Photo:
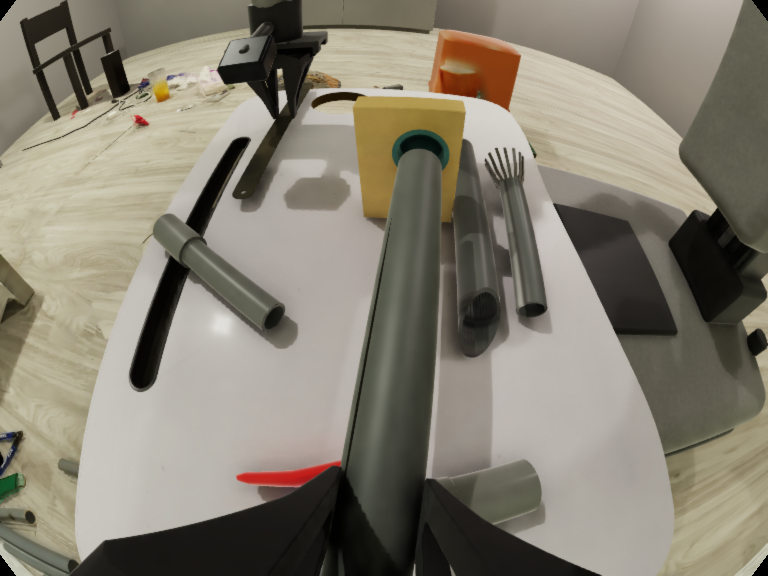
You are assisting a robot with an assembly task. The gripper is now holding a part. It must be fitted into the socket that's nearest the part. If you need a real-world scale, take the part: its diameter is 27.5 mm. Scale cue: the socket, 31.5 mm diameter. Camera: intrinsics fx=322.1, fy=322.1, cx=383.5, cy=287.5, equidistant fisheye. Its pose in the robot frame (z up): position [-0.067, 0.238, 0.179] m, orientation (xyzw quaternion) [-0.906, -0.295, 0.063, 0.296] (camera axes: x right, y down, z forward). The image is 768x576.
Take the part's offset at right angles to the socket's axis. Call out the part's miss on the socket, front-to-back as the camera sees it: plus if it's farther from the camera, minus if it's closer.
-1.6 mm

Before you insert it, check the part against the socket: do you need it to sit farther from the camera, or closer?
Farther
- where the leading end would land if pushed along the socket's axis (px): (420,152)
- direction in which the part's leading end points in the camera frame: [0.13, -0.79, 0.59]

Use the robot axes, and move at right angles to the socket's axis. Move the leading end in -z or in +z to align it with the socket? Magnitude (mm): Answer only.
1.6 mm -z

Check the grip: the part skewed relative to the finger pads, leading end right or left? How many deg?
0 degrees

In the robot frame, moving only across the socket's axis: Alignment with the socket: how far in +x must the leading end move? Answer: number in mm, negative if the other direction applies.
0.1
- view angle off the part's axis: 31 degrees

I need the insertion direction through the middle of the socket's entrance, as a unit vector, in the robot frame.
[-0.47, 0.88, 0.00]
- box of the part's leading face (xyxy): [398, 148, 441, 184]

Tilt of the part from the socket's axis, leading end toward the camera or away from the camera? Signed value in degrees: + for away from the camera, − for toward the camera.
1
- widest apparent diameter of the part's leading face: 44 px
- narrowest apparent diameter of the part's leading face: 36 px
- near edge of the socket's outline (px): (421,134)

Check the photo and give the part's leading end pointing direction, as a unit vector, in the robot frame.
[-0.46, 0.89, -0.02]
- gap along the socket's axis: 18.7 mm
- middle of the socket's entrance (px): (420,154)
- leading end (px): (419,167)

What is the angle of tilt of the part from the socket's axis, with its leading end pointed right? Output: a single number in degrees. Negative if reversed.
1

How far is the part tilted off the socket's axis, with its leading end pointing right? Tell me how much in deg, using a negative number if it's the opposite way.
1
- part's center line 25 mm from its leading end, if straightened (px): (418,190)
